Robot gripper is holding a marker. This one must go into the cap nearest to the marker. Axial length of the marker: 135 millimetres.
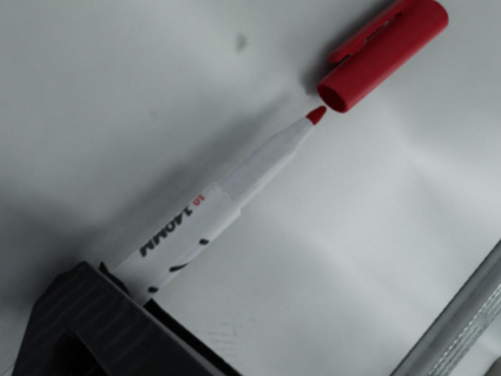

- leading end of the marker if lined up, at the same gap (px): [320, 107]
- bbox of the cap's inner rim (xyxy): [318, 84, 345, 111]

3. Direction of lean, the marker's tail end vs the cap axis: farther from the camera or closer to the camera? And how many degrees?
closer, 2 degrees

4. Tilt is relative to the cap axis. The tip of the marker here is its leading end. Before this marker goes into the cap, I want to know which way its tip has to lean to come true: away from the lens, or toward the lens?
Toward the lens
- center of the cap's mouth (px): [331, 98]

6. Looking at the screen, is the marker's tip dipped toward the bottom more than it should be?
No

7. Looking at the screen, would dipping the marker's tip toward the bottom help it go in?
Yes
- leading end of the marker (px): [325, 106]
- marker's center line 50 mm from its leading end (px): [180, 239]

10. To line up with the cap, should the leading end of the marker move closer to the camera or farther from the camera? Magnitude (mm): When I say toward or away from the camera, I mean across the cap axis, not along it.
farther, 2.9 mm
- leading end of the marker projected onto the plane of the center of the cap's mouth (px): [336, 97]
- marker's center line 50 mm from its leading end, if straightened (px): [177, 234]
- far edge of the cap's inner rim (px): [325, 103]
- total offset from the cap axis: 2.9 mm
